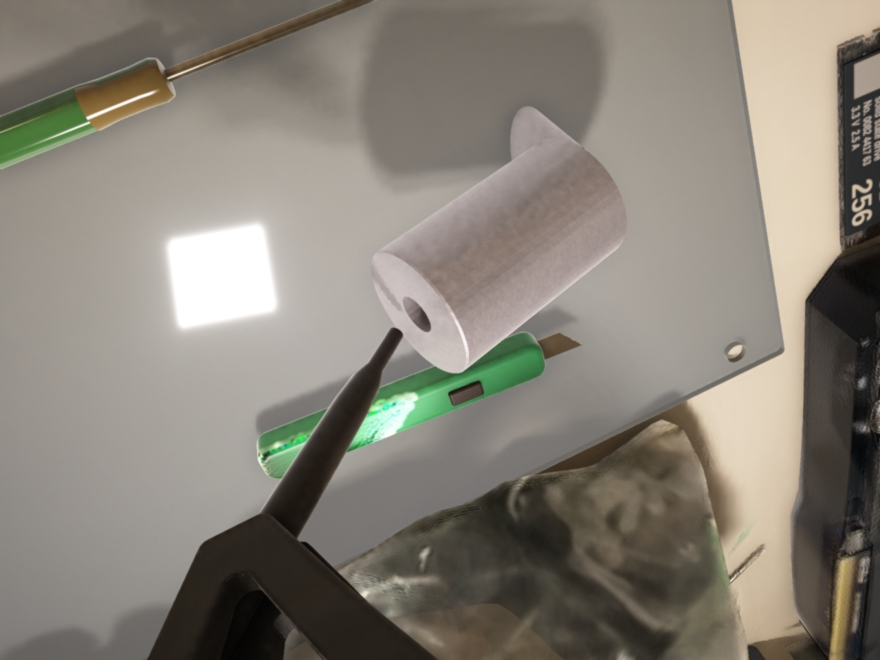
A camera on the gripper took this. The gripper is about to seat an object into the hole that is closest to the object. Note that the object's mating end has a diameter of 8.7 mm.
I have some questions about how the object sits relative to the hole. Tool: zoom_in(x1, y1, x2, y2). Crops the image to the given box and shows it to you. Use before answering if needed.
zoom_in(290, 260, 490, 460)
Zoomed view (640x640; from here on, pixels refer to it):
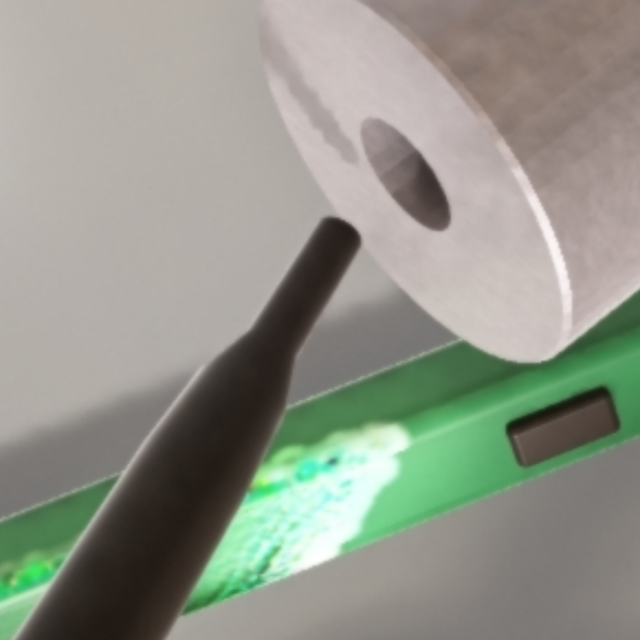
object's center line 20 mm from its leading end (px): (229, 414)

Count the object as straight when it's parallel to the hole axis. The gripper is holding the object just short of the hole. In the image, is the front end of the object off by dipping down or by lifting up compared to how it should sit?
up

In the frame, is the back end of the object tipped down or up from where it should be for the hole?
down
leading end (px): (338, 235)
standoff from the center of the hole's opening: 5.5 mm
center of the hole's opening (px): (405, 174)

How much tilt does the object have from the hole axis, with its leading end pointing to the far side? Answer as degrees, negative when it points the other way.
23

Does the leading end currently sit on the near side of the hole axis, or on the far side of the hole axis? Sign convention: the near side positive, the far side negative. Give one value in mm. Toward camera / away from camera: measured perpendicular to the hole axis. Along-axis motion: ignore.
-5.3

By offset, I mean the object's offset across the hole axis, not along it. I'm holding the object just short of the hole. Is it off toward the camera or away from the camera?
It's off away from the camera.
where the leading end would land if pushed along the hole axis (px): (391, 196)
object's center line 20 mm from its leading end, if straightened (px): (138, 383)
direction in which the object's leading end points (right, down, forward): [0.37, -0.65, 0.66]
